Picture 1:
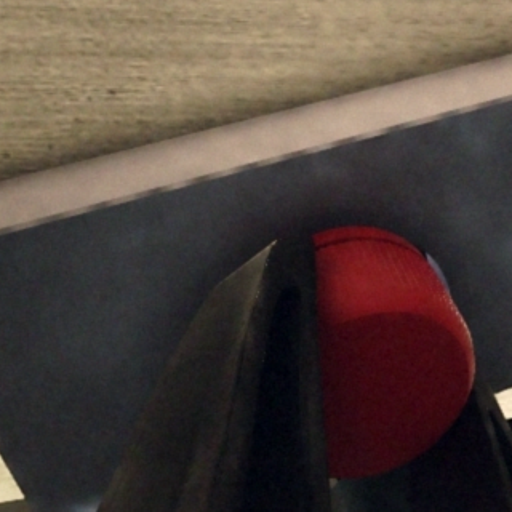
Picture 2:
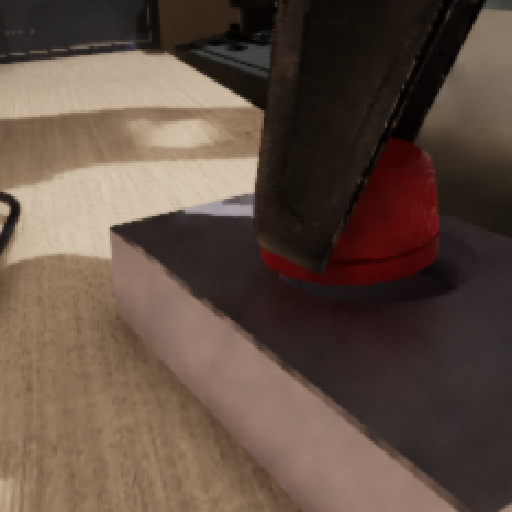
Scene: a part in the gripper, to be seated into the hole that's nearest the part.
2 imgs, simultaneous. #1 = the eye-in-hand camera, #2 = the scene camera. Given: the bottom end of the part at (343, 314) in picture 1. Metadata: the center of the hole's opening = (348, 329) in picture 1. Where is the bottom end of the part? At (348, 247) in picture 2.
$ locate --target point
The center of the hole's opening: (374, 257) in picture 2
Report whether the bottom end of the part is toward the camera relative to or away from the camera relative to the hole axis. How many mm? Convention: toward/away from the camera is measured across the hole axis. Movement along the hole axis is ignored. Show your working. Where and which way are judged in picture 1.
Picture 1: leading end at (343, 314), hole at (348, 329)
Picture 2: leading end at (348, 247), hole at (374, 257)
Let g be the gap along the axis, d the offset away from picture 1's camera, and s the offset to the right in picture 1
s ≈ 0.1 mm
In picture 1 it looks -2.2 mm out along the axis: 0.66 g + 0.75 d = -2.2
In picture 2 it looks 1.7 mm out along the axis: 0.92 g + 0.27 d + 0.28 s = 1.7
Solving: g = 3.6 mm, d = -6.1 mm
So: 6.1 mm toward
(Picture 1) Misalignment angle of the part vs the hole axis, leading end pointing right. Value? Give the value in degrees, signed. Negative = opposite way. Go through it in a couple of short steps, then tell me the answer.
Leading end at (343, 314)
10 mm back along its center line: (359, 360)
If it were straight, that would be at (359, 360)
The difference has a component of 0.2 px right
At about 7.31 px/mm, that's 0.2 / 7.31 = 0.0 mm
Its back end leans asin(0.0 / 10) = 0° that way
So: 0
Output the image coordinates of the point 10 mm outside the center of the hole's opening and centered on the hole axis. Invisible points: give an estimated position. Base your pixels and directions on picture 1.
(363, 373)
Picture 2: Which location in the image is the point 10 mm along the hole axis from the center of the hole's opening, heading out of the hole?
(372, 204)
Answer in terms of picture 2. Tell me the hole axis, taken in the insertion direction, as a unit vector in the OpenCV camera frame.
[0.06, 0.98, 0.19]
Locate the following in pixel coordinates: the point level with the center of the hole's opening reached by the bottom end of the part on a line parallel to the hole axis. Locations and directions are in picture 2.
(348, 266)
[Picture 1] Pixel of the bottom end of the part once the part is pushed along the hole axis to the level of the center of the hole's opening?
(338, 300)
